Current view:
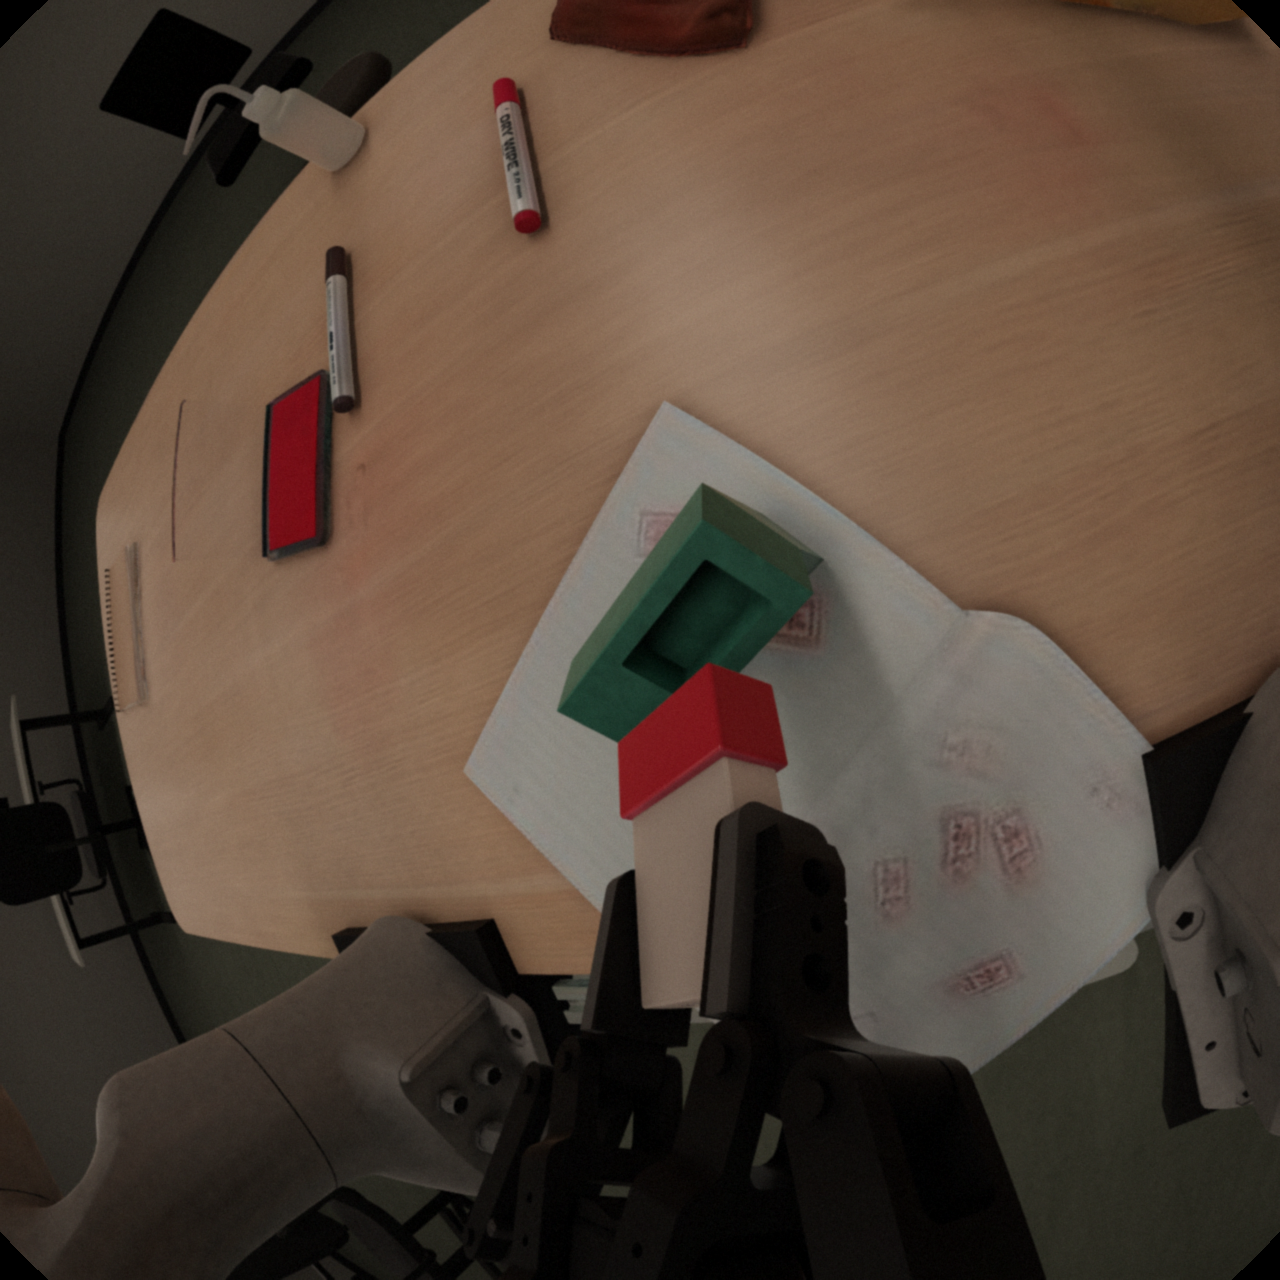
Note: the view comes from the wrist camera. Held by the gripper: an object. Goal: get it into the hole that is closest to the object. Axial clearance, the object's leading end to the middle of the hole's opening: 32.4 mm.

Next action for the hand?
Tilt the object's rear end 7 degrees left and 16 degrees closer to the camera, pivoting on its leading end. Then guide it straight in.
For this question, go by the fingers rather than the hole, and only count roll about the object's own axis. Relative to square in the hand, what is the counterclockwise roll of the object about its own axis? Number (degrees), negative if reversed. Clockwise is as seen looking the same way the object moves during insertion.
-1
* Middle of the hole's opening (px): [694, 635]
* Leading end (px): [690, 714]
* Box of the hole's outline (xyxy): [620, 558, 773, 700]
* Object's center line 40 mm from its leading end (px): [708, 880]
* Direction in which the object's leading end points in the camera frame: [-0.05, -0.77, 0.63]
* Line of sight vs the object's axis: 58 degrees
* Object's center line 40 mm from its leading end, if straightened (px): [684, 856]
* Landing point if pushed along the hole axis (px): [693, 636]
